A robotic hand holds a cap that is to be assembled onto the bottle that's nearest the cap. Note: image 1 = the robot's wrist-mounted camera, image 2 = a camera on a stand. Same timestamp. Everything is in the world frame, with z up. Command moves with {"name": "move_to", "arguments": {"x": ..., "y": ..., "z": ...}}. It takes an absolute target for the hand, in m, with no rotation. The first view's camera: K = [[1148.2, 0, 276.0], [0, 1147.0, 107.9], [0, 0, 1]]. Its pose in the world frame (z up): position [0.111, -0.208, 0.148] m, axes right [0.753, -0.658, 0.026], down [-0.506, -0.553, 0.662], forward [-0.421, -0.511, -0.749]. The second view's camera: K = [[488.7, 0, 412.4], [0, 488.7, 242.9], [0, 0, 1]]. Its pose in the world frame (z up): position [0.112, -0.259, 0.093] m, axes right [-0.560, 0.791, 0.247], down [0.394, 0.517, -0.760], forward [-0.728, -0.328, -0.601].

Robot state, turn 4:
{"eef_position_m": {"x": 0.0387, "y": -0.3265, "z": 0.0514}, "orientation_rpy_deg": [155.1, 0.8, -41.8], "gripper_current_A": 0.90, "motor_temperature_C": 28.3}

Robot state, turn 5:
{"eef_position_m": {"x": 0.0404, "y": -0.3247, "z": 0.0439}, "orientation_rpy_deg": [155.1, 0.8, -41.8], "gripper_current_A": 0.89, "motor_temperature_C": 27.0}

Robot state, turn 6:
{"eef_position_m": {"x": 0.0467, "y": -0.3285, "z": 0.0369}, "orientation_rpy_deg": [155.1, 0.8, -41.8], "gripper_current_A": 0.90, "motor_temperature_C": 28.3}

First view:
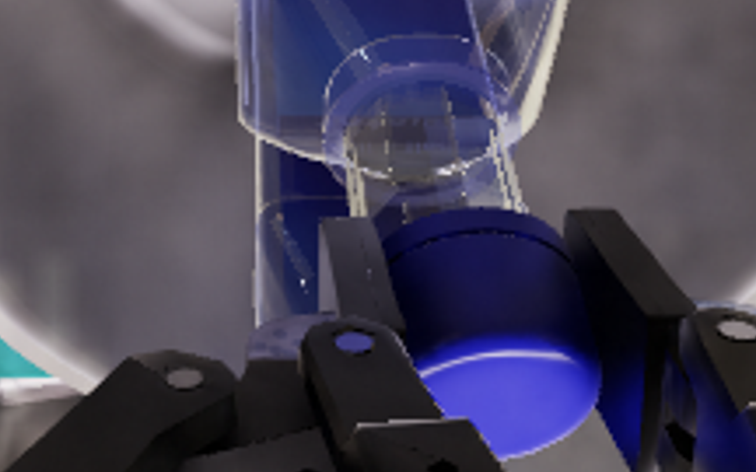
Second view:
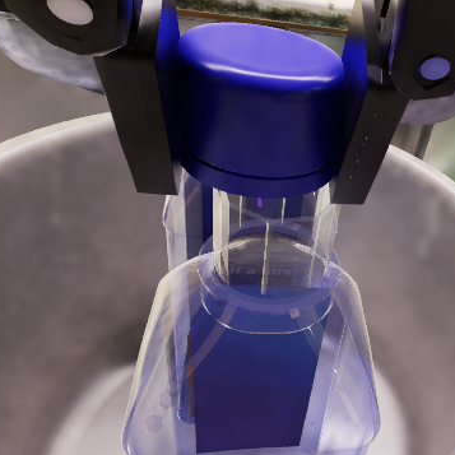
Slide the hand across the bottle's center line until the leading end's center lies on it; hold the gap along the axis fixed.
{"name": "move_to", "arguments": {"x": 0.0473, "y": -0.3217, "z": 0.0369}}
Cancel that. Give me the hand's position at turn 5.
{"x": 0.0404, "y": -0.3247, "z": 0.0439}
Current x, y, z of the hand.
{"x": 0.0467, "y": -0.3285, "z": 0.0369}
